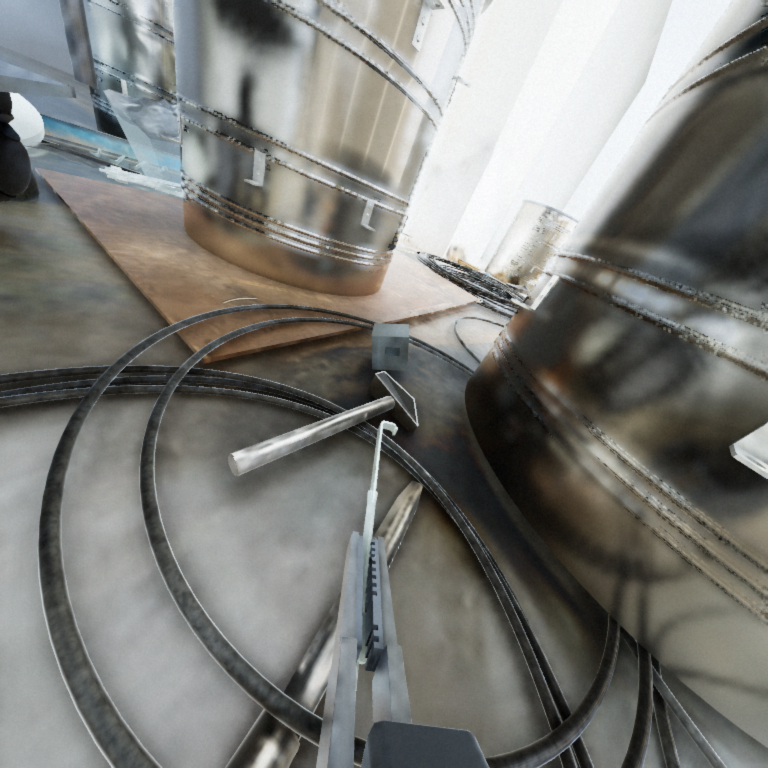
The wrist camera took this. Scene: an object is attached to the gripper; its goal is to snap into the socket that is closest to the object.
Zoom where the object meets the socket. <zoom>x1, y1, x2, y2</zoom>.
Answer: <zoom>270, 300, 470, 500</zoom>
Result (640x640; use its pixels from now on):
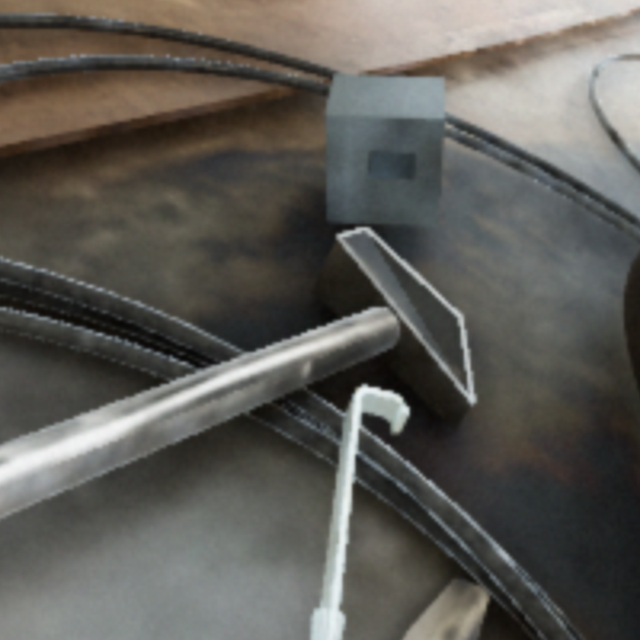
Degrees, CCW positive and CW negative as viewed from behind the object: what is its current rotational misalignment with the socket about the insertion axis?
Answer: -17.7°
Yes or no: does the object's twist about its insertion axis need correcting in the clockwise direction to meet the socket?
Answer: No
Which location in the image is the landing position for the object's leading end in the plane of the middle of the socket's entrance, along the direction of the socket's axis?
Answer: (392, 161)
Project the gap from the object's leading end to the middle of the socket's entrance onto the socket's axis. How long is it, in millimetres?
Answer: Can't tell exactly at this size: probably 120 to 155 mm. A closer look would help.
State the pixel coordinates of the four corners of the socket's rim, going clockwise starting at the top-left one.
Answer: (367, 151), (415, 152), (414, 179), (367, 178)
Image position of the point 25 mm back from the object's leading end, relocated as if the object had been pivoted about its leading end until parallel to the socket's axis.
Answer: (373, 470)
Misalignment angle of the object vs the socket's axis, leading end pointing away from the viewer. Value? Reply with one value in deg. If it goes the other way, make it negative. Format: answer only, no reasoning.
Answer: -3.6
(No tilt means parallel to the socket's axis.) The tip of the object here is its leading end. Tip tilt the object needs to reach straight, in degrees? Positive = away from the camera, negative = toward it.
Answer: +3.6°
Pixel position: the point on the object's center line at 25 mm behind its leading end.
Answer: (371, 475)
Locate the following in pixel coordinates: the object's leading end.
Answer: (377, 399)
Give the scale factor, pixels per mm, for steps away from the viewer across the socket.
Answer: 2.2
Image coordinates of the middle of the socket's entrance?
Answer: (391, 165)
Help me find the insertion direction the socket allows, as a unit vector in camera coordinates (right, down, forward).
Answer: [0.06, -0.57, 0.82]
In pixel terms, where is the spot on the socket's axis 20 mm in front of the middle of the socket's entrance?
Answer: (389, 190)
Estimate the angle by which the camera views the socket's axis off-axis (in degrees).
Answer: 27.8
